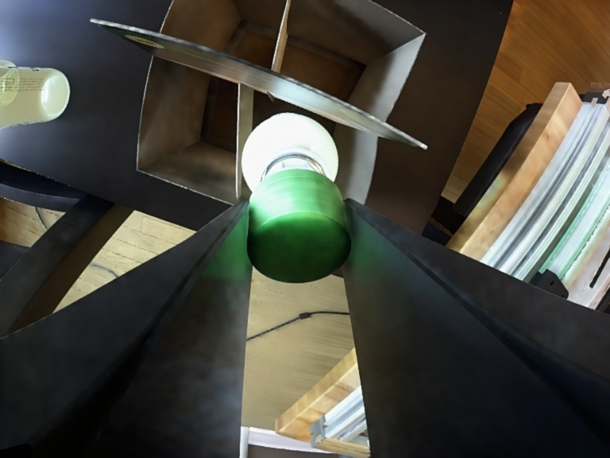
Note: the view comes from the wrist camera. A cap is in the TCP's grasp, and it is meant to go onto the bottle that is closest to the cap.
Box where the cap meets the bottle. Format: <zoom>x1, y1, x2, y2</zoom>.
<zoom>230, 150, 370, 290</zoom>
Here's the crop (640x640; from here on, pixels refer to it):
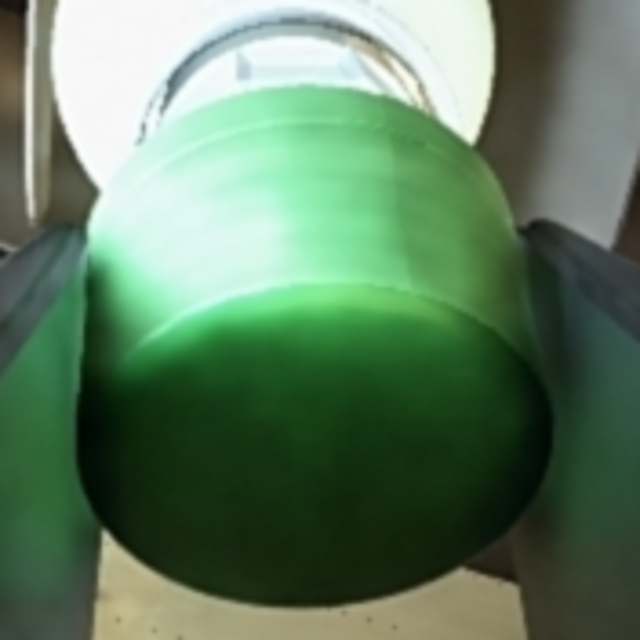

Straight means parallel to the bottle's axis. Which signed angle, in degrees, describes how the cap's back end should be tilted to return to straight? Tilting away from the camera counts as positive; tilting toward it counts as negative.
-22°

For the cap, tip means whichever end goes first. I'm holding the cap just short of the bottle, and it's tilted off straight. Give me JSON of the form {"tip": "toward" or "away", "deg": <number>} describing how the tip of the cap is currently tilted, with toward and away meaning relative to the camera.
{"tip": "toward", "deg": 22}

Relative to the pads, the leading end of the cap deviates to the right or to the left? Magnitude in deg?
Left, 1°

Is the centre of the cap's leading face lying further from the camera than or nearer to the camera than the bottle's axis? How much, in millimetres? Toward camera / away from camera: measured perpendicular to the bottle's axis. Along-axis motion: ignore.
Further, 0.7 mm

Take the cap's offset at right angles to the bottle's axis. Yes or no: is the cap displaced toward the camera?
No

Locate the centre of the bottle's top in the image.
(300, 230)

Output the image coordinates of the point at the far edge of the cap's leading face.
(325, 414)

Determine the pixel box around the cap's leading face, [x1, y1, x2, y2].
[85, 82, 513, 416]

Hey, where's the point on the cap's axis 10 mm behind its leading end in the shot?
(310, 382)

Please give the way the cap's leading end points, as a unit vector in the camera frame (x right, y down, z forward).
[-0.08, -0.68, 0.73]

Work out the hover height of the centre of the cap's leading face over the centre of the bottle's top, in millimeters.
4.8 mm

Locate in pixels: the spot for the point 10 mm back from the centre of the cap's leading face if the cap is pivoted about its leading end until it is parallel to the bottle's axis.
(308, 322)

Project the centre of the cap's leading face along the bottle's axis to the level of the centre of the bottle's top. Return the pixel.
(296, 242)

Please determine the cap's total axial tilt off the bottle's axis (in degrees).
22°
